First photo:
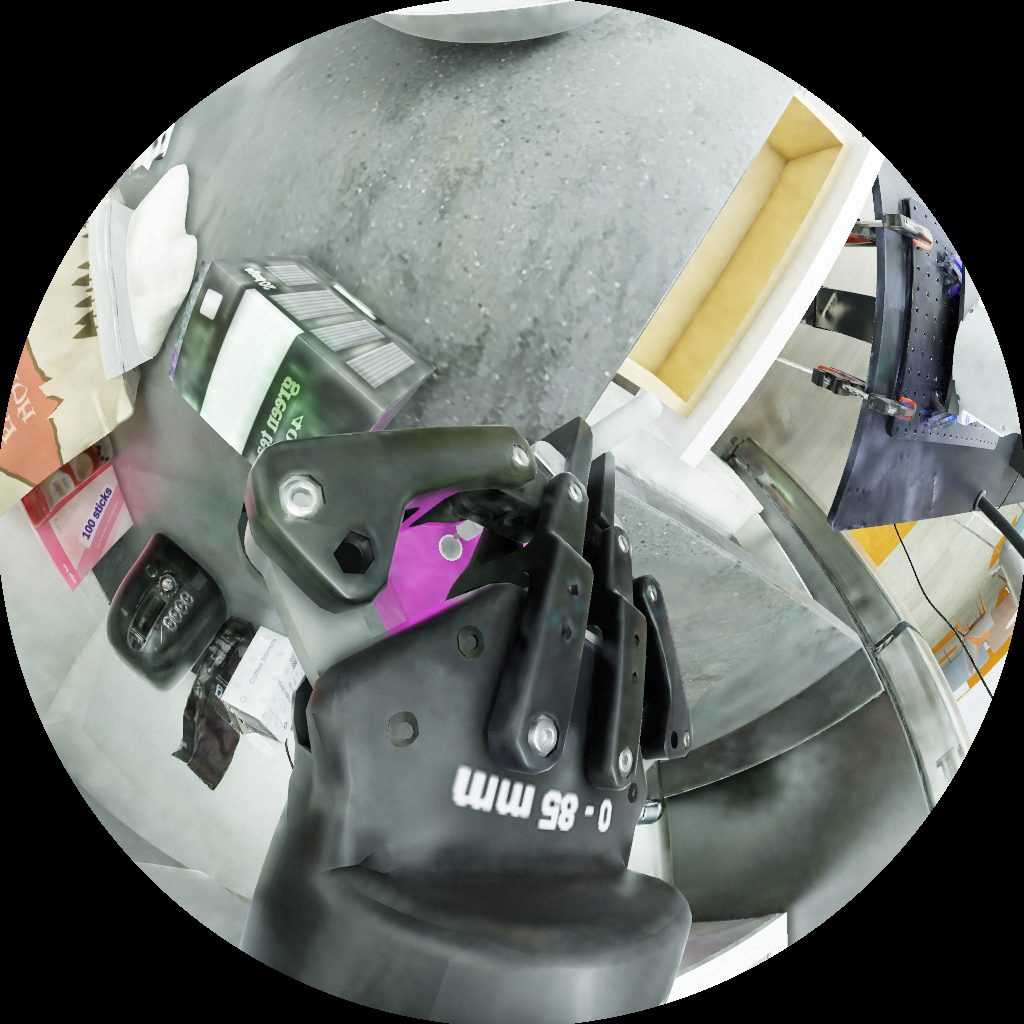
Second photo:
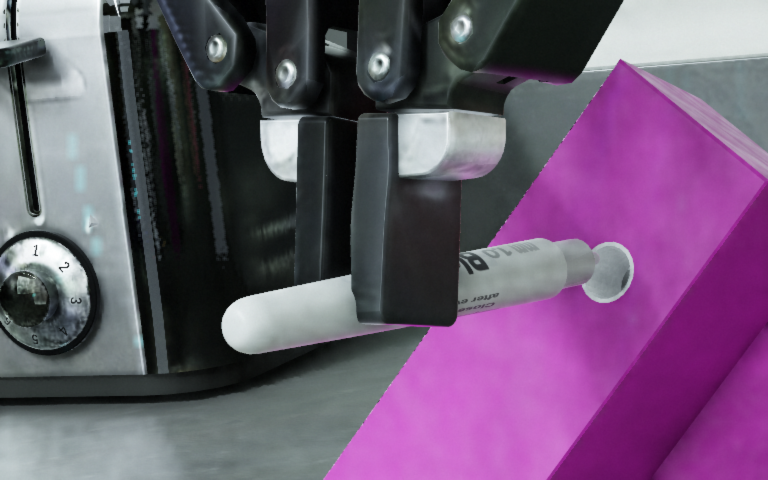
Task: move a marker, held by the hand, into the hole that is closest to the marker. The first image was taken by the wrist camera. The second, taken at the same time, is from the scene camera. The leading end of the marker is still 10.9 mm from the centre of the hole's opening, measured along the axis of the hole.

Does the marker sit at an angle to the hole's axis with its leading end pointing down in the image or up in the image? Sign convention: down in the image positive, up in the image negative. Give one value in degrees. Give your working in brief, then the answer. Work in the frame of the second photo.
Leading end at (597, 257)
50 mm back along its center line: (436, 288)
If it were straight, that would be at (452, 204)
The difference has a component of 84.7 px down in the image
At about 5.42 px/mm, that's 84.7 / 5.42 = 15.6 mm
Its tail end leans asin(15.6 / 50) = 18° that way, so its leading end points up in the image
=> -18
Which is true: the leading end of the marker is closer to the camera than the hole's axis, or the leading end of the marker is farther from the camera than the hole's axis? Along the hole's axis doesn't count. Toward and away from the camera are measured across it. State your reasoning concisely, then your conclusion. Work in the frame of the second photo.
The second photo: leading end at (597, 257), hole at (607, 272)
The first photo: leading end at (454, 538), hole at (450, 547)
Let g be the gap along the axis, d the offset away from the second photo's camera, and s the offset downward in the second photo
s ≈ -2.0 mm
In the second photo it looks 2.8 mm out along the axis: 0.56 g + 0.83 d = 2.8
In the first photo it looks -3.3 mm across the axis (down is positive): 0.96 d - 0.28 s = -3.3
Solving: g = 11.0 mm, d = -4.0 mm
=> closer
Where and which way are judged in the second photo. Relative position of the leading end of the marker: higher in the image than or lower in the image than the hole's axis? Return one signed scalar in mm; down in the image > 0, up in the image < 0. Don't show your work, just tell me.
-2.0
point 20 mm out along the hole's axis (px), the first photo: (472, 537)
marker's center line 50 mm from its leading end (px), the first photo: (539, 479)
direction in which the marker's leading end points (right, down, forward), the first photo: [-0.73, 0.48, 0.48]
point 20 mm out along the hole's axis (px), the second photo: (553, 252)
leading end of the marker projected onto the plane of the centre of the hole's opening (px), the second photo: (625, 268)
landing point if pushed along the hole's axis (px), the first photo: (442, 543)
